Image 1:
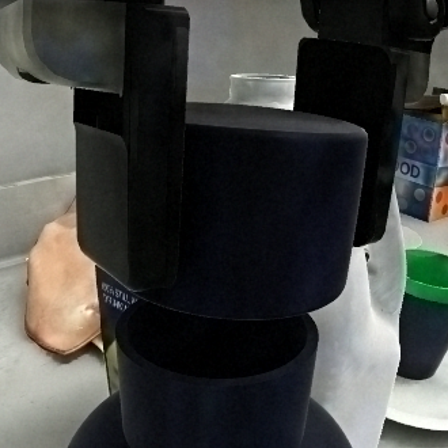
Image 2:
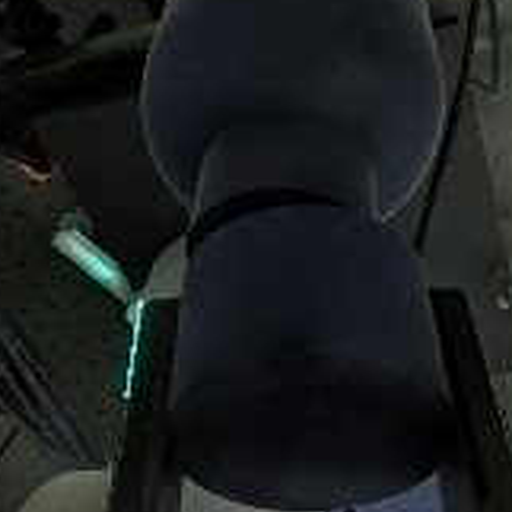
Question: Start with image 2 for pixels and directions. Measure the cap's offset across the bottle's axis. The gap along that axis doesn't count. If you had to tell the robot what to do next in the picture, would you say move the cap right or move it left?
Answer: I'd say move it left.

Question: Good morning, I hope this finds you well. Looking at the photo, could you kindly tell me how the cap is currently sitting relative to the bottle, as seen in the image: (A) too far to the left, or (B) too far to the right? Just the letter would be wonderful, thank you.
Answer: B

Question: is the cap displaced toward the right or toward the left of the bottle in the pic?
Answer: toward the right

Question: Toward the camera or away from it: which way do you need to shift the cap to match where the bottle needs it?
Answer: Away

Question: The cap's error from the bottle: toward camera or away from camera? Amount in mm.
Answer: Toward camera, 3.4 mm.

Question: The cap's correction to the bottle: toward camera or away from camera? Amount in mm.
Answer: Away from camera, 3.4 mm.

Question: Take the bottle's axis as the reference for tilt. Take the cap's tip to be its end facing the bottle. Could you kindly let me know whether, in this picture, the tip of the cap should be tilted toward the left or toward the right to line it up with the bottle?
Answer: The tip should be tilted toward the right.

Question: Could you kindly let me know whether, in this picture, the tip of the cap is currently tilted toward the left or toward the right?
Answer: The tip is tilted toward the left.
